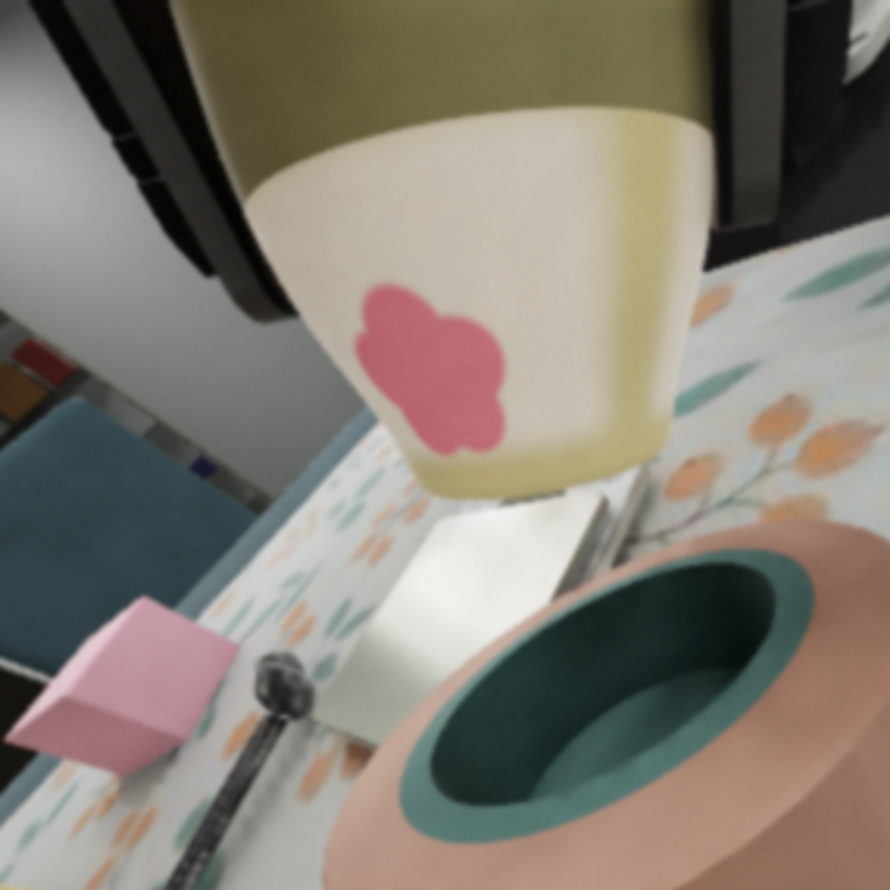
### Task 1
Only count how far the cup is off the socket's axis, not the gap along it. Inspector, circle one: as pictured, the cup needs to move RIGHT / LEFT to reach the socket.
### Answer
Left
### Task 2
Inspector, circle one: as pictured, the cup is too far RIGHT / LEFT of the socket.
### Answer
Right
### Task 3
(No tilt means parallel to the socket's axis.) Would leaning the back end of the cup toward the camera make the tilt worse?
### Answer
Yes
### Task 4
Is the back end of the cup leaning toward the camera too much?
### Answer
Yes
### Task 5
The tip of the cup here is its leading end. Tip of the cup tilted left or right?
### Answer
Left
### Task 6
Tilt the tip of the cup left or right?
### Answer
Right
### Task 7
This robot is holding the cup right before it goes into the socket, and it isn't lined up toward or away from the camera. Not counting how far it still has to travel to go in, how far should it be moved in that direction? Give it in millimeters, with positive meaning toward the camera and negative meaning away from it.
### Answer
+11.3 mm
